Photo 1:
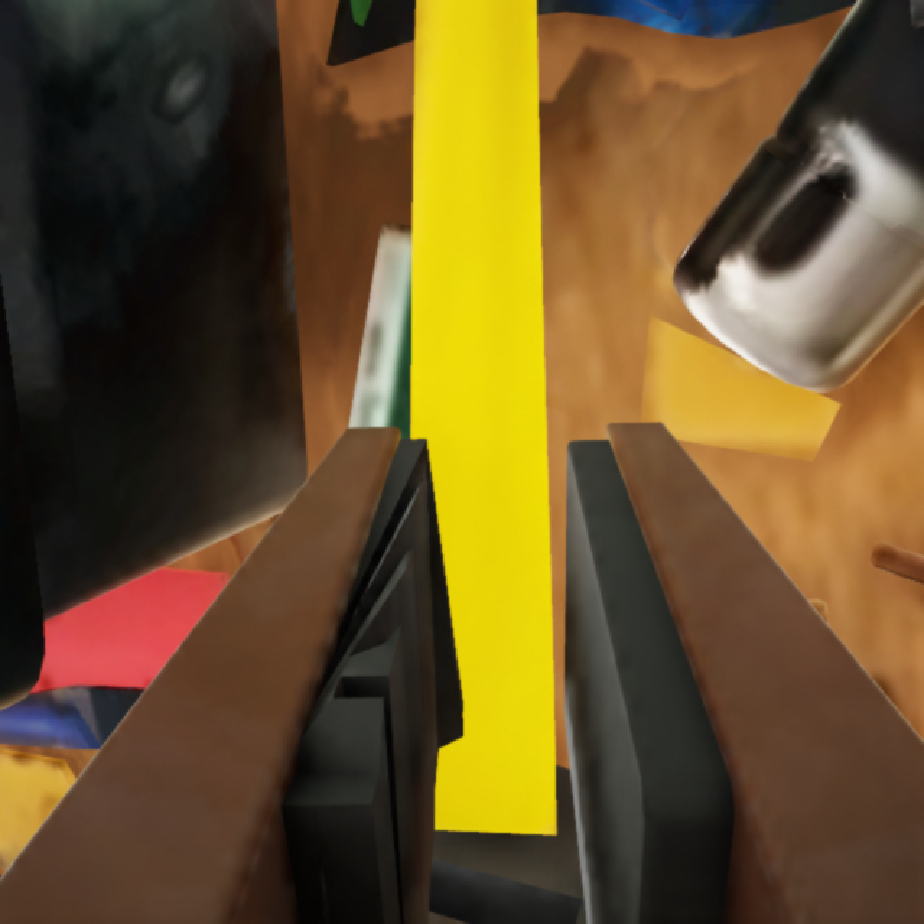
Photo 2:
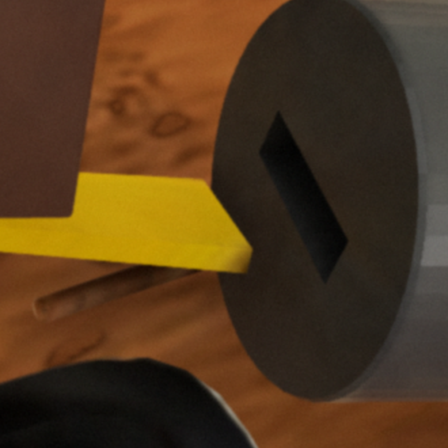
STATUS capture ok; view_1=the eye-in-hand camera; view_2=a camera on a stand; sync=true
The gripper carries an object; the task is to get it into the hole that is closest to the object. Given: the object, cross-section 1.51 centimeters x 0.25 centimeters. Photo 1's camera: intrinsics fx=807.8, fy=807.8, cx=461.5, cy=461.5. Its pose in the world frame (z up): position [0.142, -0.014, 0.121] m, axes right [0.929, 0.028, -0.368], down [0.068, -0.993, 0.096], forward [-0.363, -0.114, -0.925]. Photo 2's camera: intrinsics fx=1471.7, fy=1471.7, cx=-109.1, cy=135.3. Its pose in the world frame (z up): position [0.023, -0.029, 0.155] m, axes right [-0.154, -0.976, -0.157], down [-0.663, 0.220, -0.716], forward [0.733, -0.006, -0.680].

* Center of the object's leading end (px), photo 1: (481, 821)
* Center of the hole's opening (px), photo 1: (487, 900)
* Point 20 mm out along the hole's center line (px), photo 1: (468, 754)
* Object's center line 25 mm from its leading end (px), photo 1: (481, 622)
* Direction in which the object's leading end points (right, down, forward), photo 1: [0.01, 0.90, 0.43]
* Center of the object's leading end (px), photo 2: (224, 224)
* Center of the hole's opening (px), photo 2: (300, 194)
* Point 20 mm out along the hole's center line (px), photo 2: (107, 188)
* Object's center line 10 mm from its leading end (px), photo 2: (124, 217)
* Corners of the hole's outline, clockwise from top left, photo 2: (278, 109), (348, 241), (324, 284), (258, 152)
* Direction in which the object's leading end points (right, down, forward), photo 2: [0.98, 0.08, 0.16]
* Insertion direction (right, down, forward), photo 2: [0.97, 0.04, 0.24]
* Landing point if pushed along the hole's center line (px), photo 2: (292, 225)
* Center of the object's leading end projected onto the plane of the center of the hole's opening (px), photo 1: (487, 870)

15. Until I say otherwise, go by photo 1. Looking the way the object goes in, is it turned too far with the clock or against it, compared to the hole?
Against it

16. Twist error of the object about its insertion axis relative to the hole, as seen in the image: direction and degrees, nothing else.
counterclockwise 18°

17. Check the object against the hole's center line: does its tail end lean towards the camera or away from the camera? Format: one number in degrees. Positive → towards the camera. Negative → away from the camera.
+1

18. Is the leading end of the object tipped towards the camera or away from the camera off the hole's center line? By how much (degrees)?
1 degree away

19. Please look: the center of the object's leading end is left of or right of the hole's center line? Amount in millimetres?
0 mm

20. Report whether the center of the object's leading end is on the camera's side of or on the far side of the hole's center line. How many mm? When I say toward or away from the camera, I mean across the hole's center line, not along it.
3 mm to the far side

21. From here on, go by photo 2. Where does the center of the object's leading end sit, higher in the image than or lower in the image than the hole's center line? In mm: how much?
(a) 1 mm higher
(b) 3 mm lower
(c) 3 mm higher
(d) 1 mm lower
b

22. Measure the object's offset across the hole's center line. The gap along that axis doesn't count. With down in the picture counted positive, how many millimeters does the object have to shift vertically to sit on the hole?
-3 mm

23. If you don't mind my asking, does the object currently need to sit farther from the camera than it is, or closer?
closer
